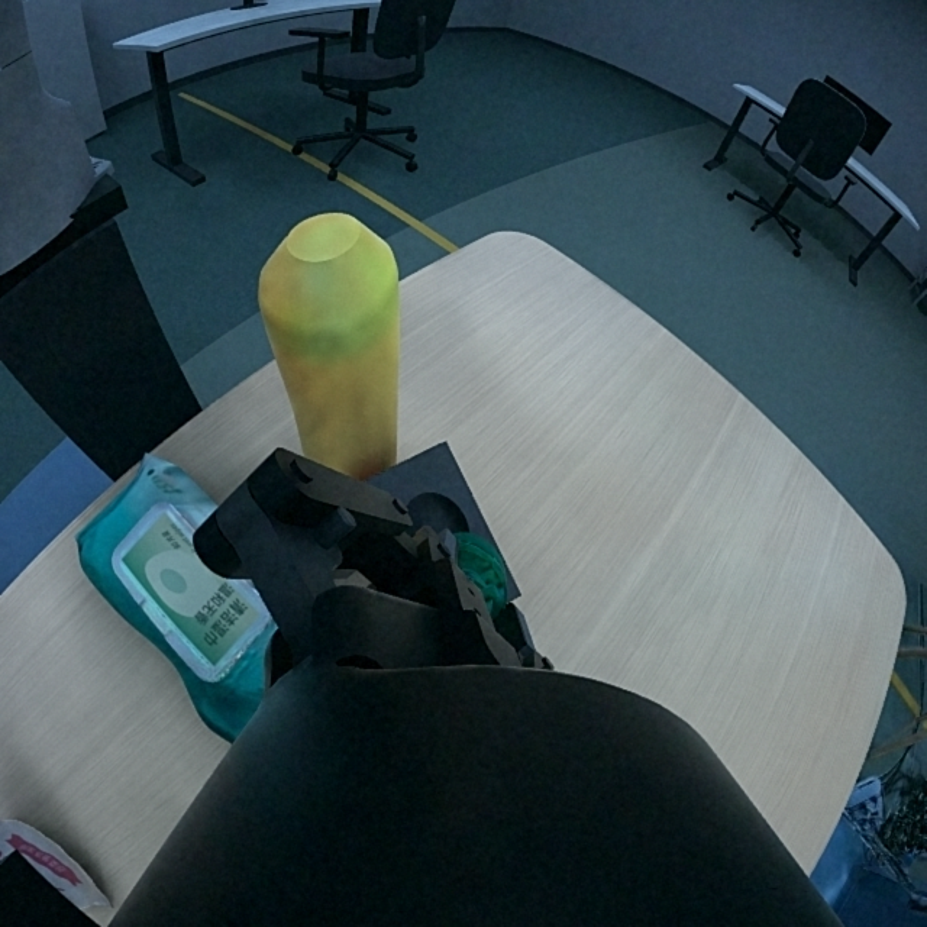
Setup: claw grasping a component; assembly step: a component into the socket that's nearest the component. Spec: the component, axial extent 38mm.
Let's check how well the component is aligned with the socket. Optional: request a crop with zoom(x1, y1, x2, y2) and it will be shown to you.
zoom(350, 440, 580, 670)
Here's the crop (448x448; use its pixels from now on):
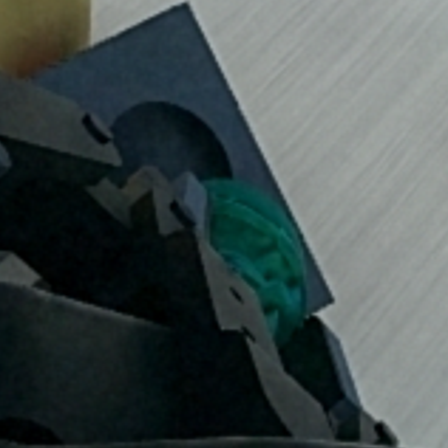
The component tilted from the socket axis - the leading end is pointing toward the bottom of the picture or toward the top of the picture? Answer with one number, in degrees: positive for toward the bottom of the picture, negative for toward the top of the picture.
-4
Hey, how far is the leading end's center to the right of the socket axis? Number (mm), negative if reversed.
11.4
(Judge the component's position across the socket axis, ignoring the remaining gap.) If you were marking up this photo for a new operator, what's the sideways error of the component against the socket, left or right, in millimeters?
Right, 11.4 mm
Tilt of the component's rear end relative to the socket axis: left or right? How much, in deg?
10 degrees left
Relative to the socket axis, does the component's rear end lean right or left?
left
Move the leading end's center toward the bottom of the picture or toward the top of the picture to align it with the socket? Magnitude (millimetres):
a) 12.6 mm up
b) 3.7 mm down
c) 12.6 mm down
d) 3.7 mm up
a
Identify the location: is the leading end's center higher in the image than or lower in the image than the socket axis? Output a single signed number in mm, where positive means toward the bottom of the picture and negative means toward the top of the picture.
12.6
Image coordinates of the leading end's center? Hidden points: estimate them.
(232, 255)
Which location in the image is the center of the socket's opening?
(165, 175)
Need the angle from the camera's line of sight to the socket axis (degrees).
10
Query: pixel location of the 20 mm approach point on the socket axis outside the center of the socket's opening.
(173, 188)
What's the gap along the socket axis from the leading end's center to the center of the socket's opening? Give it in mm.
Can't tell exactly from nearly end-on: probably 14 to 37 mm. A side view would settle it.
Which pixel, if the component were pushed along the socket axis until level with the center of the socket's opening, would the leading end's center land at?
(211, 224)
